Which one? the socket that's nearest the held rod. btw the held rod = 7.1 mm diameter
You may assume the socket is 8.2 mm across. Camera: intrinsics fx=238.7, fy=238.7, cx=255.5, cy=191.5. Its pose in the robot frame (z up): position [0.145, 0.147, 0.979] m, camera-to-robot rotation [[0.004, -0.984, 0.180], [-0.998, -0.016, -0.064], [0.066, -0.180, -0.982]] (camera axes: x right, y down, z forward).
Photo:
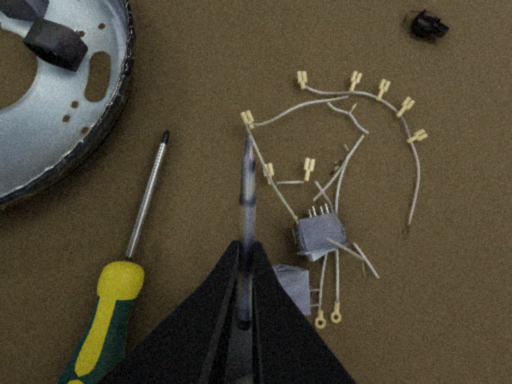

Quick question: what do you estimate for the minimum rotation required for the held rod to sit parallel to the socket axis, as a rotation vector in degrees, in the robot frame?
[3, 1, -5]
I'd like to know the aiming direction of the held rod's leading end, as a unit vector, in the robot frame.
[-0.82, -0.01, -0.57]
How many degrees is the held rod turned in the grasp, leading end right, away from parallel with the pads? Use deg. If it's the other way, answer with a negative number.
0
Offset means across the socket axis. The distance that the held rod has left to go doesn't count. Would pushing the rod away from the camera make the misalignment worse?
Yes
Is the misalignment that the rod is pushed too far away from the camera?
Yes
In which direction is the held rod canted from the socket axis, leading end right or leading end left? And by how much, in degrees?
Right, 6°
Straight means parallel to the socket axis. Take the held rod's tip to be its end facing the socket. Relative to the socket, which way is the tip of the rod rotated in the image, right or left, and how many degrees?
Right, 6 degrees
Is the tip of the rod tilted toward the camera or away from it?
away
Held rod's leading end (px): [245, 315]
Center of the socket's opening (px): [243, 323]
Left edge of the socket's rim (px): [235, 321]
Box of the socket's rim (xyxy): [235, 316, 251, 330]
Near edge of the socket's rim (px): [242, 330]
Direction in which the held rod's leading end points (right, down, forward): [-0.03, 0.91, 0.41]
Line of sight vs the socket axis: 38°
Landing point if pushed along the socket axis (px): [244, 318]
